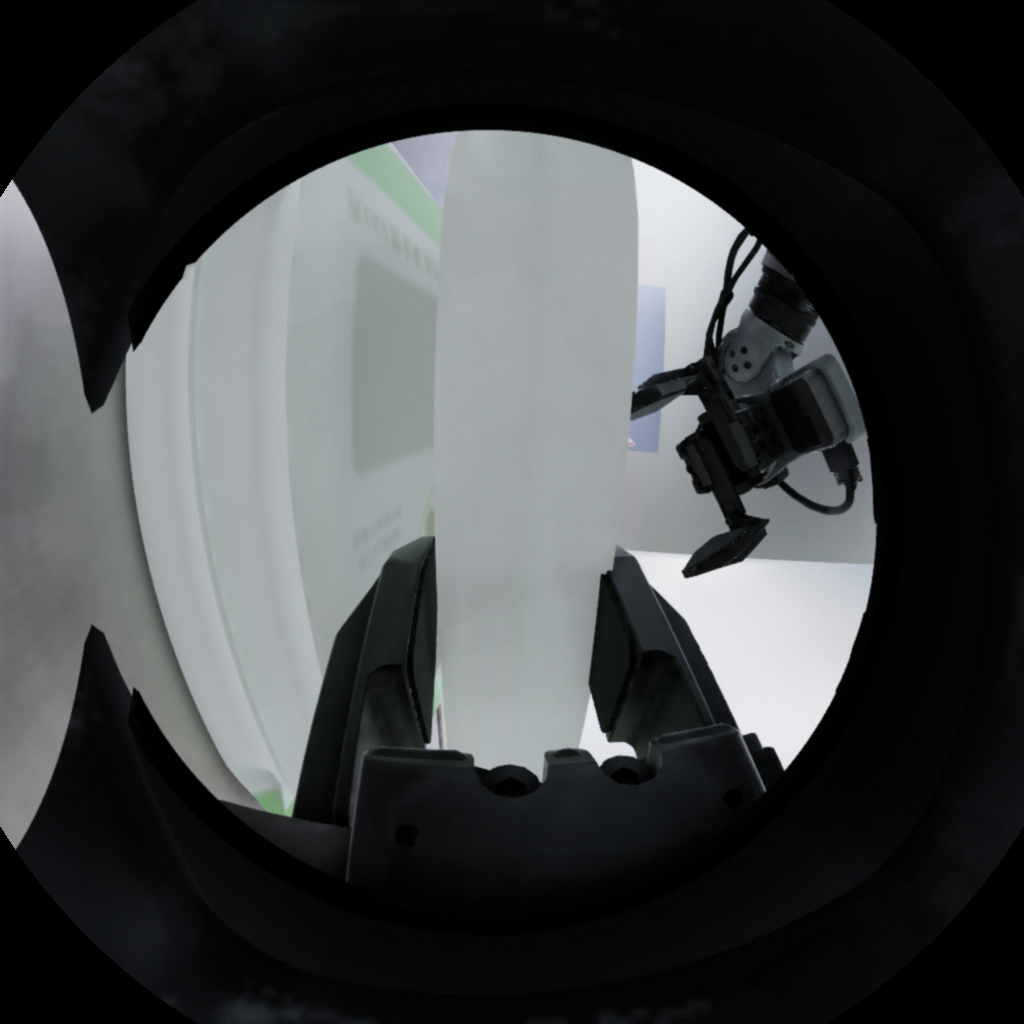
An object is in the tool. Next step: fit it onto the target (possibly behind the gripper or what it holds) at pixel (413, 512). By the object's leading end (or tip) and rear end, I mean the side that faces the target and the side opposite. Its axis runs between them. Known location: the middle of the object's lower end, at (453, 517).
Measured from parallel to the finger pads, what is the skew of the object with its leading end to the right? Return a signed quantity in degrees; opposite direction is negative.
-90

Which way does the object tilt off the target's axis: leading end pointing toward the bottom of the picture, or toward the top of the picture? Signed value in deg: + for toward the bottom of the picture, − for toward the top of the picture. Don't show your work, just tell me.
4

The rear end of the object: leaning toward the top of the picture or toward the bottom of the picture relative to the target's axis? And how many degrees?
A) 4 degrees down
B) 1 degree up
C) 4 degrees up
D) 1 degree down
C

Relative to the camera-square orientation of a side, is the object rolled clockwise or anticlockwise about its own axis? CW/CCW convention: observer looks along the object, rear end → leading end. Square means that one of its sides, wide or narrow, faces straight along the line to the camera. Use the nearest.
anticlockwise

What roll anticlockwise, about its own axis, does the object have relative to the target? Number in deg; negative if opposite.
2

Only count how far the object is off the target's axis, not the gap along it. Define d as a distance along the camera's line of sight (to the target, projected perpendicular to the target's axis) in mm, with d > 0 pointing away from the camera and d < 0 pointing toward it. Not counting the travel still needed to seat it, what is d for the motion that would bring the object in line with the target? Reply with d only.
2.7

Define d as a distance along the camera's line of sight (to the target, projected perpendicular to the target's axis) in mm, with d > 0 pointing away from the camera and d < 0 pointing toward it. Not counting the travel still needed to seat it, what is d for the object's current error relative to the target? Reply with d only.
-2.7

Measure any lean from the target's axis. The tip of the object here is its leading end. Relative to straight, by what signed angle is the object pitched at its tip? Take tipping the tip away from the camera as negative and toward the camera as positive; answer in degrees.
+13°
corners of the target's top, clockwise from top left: (305, 171), (466, 298), (463, 632), (369, 824)
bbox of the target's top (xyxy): [305, 171, 466, 824]
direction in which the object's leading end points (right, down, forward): [-1.00, -0.01, -0.09]
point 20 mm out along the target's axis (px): (467, 517)
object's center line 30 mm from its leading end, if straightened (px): (541, 523)
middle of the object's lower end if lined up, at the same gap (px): (455, 516)
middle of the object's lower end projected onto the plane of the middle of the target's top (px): (410, 513)
